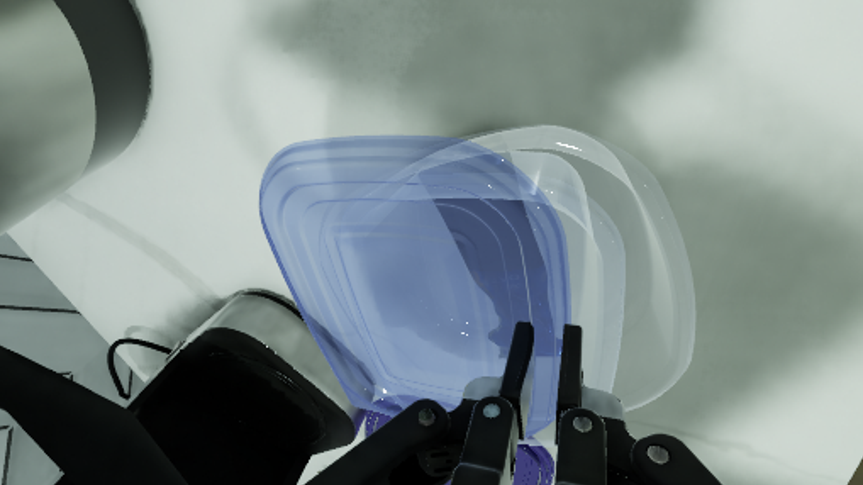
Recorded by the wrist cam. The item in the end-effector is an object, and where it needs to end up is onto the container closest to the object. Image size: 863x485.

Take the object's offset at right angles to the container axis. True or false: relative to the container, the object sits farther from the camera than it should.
False
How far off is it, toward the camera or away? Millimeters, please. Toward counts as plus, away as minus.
+9 mm
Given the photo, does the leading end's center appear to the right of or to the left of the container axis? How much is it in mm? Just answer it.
26 mm left
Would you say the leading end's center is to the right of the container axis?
no
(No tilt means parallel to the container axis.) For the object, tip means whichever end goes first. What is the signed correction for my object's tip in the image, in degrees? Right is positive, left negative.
-2°
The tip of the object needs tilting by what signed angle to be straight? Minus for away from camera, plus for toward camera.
-5°
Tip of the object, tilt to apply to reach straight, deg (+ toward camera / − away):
-5°
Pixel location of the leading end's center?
(419, 320)
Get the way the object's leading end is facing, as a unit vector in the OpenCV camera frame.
[0.34, -0.67, 0.66]
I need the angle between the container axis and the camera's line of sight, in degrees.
48
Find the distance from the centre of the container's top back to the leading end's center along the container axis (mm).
8
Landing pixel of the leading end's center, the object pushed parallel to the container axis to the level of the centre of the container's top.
(424, 307)
